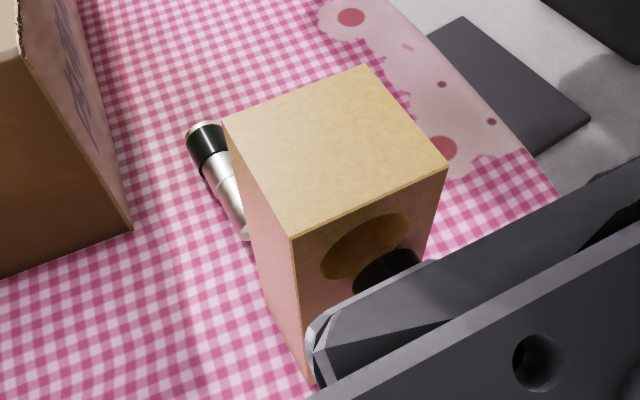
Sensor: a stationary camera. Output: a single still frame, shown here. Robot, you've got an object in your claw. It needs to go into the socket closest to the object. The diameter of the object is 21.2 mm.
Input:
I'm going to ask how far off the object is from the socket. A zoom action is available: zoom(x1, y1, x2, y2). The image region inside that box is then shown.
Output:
zoom(270, 130, 490, 350)
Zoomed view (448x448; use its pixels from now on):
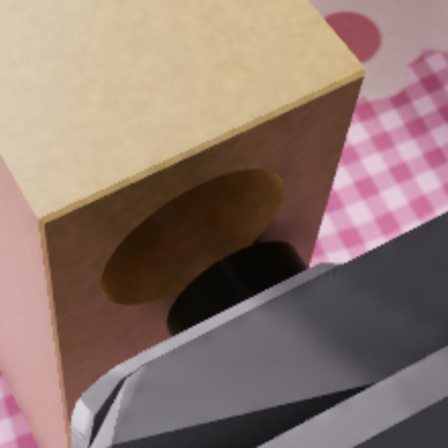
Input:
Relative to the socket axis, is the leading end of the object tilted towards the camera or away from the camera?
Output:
Away
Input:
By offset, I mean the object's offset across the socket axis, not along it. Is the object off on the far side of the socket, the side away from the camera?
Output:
Yes
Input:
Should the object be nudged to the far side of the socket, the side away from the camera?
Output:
No
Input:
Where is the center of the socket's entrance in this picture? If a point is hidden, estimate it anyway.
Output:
(193, 239)
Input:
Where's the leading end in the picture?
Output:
(233, 293)
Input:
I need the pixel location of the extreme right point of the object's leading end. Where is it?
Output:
(297, 251)
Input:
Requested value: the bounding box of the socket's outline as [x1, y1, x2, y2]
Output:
[100, 169, 283, 304]
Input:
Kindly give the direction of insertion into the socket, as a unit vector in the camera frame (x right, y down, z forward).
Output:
[-0.47, -0.73, 0.50]
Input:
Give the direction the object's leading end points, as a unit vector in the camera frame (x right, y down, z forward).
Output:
[-0.44, -0.68, 0.58]
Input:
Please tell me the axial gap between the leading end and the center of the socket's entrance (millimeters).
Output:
2.0 mm
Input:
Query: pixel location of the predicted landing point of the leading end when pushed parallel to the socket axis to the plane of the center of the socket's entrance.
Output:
(226, 282)
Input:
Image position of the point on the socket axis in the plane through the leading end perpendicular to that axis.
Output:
(202, 252)
